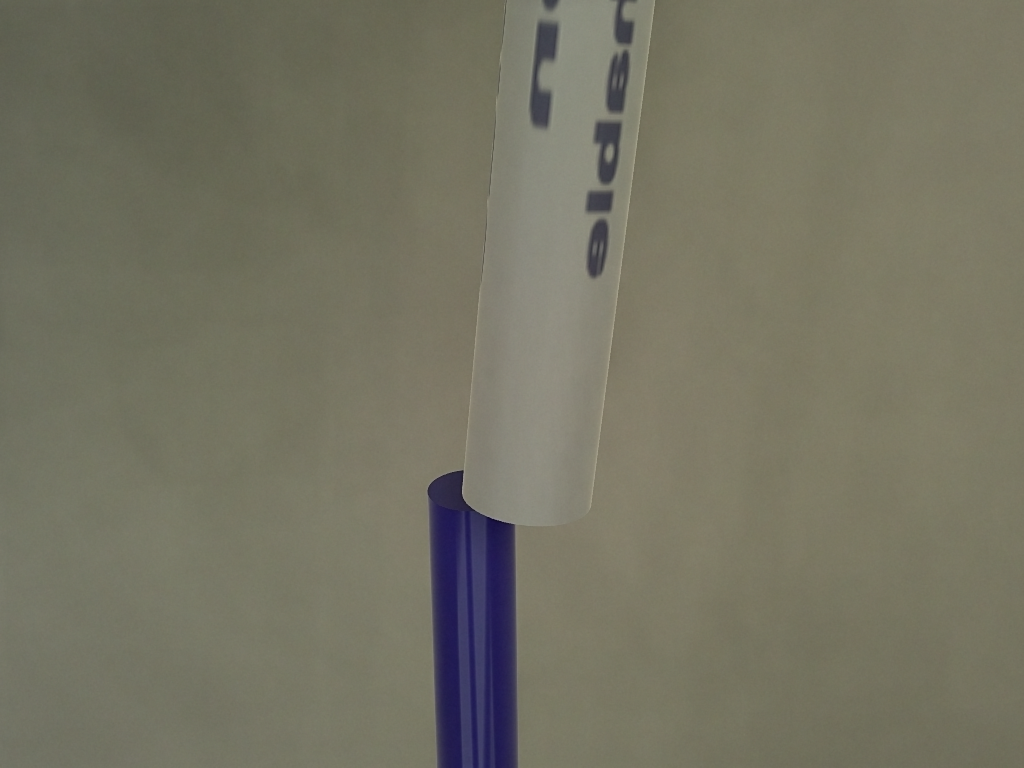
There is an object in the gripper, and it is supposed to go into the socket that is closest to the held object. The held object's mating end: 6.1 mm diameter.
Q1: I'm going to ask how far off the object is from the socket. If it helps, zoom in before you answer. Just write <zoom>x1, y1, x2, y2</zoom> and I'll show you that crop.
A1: <zoom>270, 178, 860, 768</zoom>
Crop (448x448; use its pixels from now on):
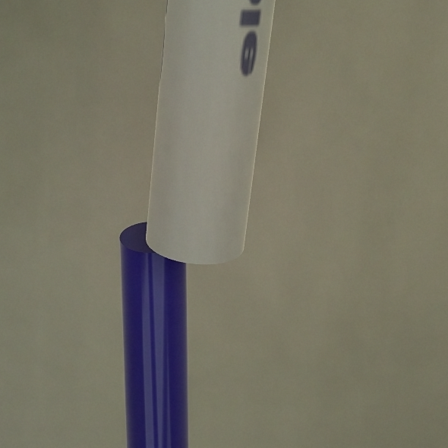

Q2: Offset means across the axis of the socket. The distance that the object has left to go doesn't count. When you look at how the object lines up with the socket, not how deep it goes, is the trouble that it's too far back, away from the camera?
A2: Yes

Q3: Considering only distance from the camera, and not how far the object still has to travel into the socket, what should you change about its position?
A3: Move it closer to the camera

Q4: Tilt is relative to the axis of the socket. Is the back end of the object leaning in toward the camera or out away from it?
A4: away

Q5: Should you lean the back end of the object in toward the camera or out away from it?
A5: toward

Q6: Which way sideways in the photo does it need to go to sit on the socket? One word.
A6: right

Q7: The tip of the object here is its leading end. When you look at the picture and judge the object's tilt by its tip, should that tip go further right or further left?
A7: The tip should go further right.
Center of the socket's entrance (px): (194, 242)
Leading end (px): (152, 236)
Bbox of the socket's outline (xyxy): [153, 225, 235, 260]
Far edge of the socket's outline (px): (195, 226)
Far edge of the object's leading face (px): (154, 221)
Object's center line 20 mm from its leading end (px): (157, 415)
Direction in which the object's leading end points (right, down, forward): [-0.01, -0.92, -0.39]
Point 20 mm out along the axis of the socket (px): (173, 443)
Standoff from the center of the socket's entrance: 0.2 cm
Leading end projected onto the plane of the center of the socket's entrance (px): (155, 212)
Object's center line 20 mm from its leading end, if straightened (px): (136, 424)
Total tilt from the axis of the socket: 7°
